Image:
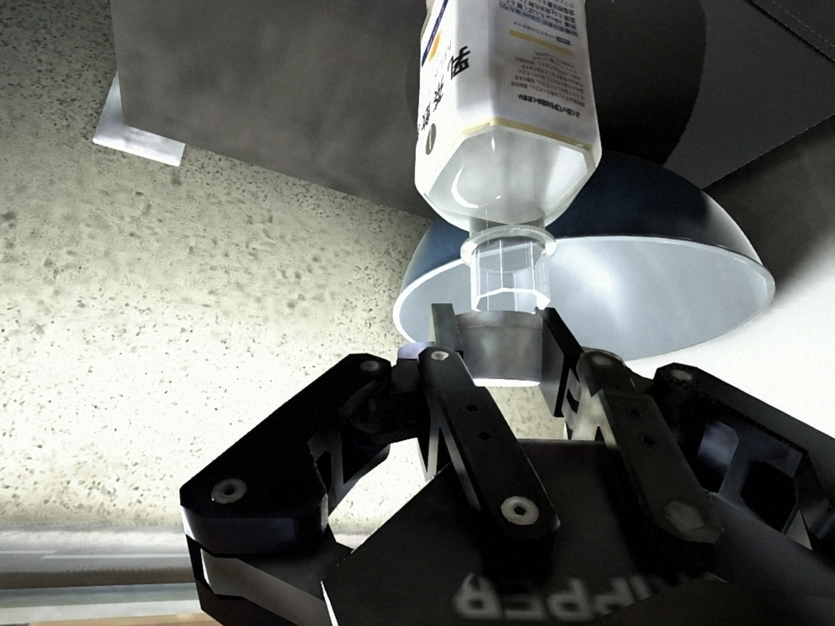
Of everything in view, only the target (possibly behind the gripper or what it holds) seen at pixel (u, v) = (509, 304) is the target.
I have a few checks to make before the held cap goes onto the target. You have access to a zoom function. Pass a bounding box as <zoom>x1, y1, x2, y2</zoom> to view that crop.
<zoom>420, 220, 590, 390</zoom>
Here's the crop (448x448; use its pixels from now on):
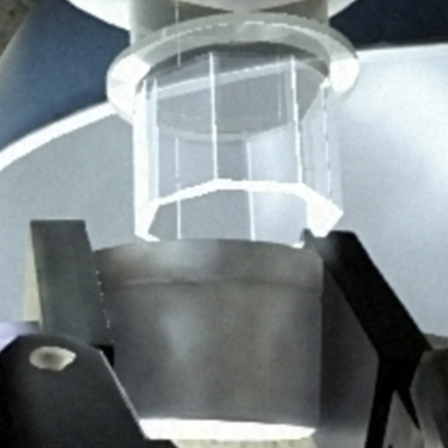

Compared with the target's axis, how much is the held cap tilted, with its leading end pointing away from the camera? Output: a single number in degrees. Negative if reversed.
-10

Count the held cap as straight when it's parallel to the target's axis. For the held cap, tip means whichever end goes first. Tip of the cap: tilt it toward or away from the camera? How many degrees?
Away, 10°

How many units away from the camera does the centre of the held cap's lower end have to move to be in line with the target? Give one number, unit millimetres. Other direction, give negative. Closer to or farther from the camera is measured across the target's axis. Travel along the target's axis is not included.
-2.7

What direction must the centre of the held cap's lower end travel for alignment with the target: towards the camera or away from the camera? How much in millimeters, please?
Towards, 2.7 mm

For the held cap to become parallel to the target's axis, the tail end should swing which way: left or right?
Right

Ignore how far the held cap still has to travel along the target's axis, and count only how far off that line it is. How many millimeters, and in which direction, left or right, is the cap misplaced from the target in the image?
5.0 mm, left

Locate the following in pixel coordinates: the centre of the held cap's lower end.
(197, 262)

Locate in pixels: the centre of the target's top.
(235, 224)

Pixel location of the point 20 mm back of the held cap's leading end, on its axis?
(198, 418)

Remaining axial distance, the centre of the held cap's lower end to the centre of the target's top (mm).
4.0 mm

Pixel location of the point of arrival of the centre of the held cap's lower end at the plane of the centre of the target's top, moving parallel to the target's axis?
(197, 233)

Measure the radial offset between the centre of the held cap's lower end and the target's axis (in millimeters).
5.7 mm
